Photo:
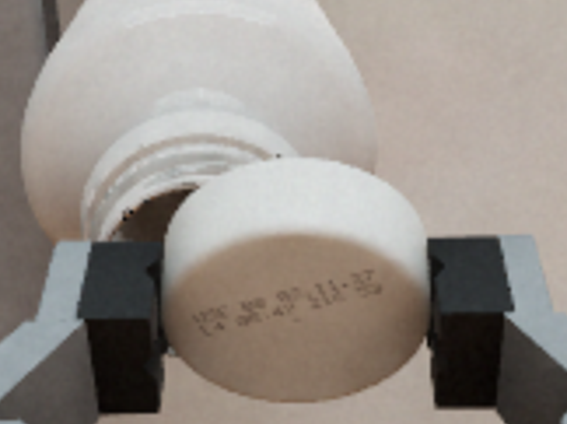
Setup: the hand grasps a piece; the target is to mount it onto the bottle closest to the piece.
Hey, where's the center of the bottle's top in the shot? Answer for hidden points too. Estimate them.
(200, 273)
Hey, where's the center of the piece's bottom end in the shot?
(296, 253)
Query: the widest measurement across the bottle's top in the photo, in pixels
214 px
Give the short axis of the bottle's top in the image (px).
182 px
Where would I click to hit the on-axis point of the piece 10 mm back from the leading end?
(296, 306)
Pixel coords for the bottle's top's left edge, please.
(93, 281)
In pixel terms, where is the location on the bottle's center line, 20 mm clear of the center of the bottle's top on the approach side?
(200, 351)
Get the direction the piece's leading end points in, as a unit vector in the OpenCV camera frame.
[-0.01, -0.59, 0.81]
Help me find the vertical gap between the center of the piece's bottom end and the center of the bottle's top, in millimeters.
9.9 mm
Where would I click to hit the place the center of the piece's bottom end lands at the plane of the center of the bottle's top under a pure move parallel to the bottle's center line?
(291, 219)
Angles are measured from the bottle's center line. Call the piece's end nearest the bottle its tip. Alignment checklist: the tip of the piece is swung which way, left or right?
right
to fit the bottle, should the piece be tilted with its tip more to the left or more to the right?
left
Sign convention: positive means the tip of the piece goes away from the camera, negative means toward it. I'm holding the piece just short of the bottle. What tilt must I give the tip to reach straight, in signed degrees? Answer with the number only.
15
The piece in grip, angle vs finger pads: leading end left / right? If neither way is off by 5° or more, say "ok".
ok
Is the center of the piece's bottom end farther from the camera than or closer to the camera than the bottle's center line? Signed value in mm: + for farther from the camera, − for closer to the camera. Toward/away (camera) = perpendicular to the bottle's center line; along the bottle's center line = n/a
-8.4
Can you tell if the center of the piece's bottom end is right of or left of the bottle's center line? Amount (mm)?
right, 14.6 mm
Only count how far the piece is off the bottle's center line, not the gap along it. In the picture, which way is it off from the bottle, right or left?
right
